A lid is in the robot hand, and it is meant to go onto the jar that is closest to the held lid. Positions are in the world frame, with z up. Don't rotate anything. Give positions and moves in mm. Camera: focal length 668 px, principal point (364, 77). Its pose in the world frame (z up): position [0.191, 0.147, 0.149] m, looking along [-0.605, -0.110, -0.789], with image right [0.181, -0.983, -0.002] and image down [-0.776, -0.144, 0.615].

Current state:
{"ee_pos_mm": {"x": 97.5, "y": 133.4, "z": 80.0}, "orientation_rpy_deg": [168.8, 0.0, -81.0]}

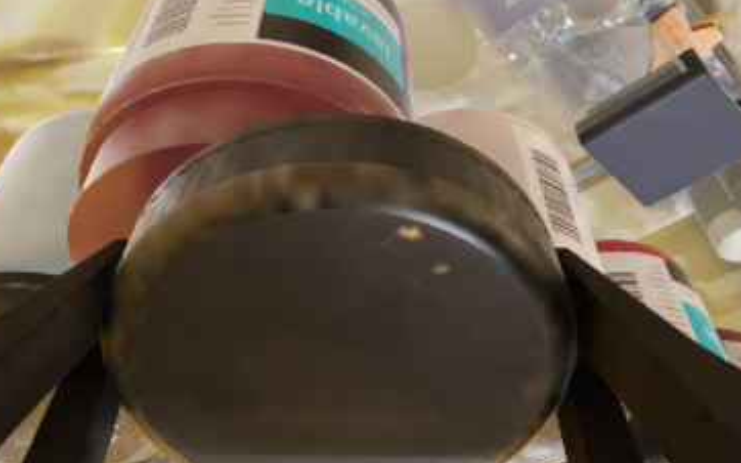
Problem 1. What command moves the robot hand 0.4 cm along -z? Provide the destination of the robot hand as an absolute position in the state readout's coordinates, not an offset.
{"x": 97.5, "y": 133.4, "z": 76.0}
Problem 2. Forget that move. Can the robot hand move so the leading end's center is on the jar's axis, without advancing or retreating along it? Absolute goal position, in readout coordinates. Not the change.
{"x": 86.3, "y": 151.2, "z": 80.0}
